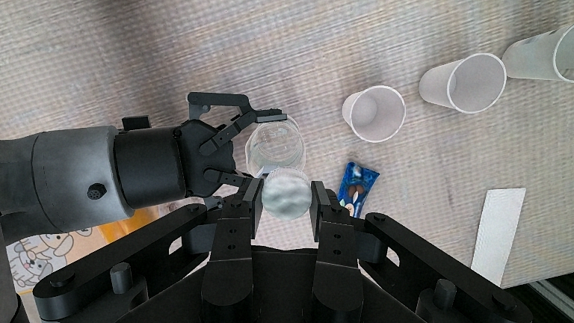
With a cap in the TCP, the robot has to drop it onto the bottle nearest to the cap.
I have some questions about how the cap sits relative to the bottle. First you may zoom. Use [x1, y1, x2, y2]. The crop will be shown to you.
[230, 110, 360, 240]
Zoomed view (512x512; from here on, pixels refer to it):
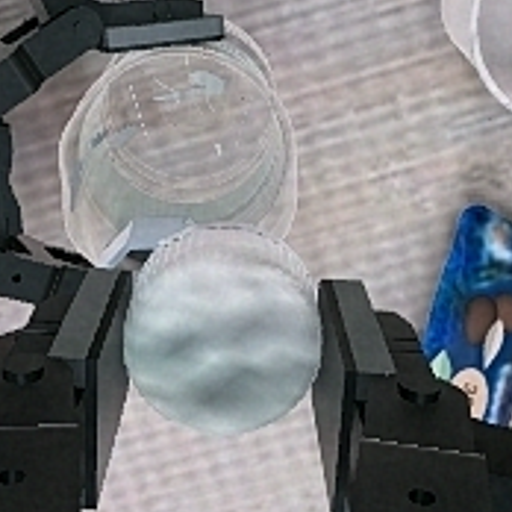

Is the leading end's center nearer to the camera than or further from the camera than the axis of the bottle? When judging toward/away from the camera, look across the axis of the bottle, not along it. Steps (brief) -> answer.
Leading end at (224, 307), bottle at (160, 304)
Gap along the axis ≈ 5.6 mm
Pushed straight on, it lands at (224, 294)
Its miss has a component of 14.3 px nearer to the camera
Scale that way ≈ 5.23 px/mm
Offset = 14.3 / 5.23 = 2.7 mm
Answer: nearer

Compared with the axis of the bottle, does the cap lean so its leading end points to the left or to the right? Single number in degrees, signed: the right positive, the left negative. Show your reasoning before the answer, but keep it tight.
Leading end at (224, 307)
10 mm back along its center line: (223, 331)
If it were straight, that would be at (224, 330)
The difference has a component of 1.5 px to the left
At about 6.17 px/mm, that's 1.5 / 6.17 = 0.2 mm
Its tail end leans asin(0.2 / 10) = 1° that way, so its leading end points to the right
Answer: 1

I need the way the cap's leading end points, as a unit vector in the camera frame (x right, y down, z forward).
[0.02, -0.29, 0.96]

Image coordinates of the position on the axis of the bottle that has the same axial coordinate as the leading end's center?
(158, 317)
